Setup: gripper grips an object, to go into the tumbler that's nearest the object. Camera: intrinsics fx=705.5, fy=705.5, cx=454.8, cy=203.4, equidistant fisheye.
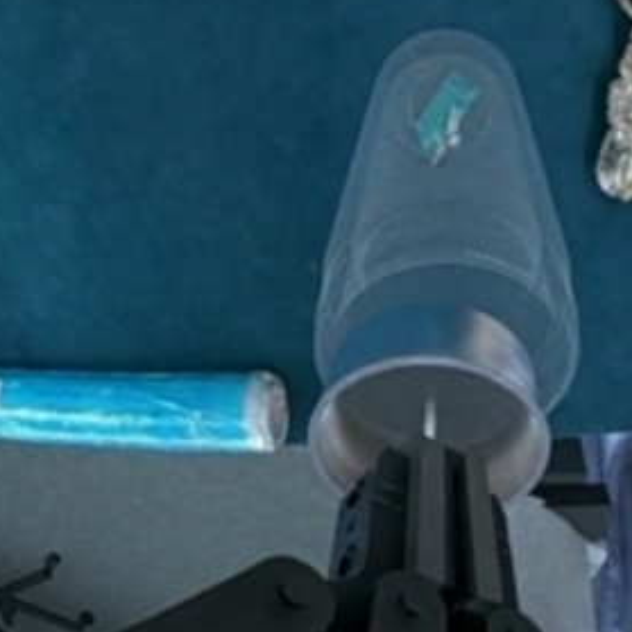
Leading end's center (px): [431, 387]
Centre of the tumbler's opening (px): [446, 363]
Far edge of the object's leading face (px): [431, 458]
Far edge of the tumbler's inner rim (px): [445, 443]
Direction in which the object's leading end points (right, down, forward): [0.00, -0.42, 0.91]
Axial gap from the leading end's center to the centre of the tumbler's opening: 3 mm
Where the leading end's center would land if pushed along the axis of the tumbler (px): [431, 379]
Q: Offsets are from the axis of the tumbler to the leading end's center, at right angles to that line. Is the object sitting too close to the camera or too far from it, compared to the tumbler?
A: Too far
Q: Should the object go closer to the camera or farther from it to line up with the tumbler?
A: Closer
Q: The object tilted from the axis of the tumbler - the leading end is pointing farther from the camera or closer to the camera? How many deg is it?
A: Farther, 3°
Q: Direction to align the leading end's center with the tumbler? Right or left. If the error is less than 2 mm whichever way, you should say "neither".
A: Right
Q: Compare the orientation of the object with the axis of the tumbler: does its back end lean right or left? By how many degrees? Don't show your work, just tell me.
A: Left, 1°
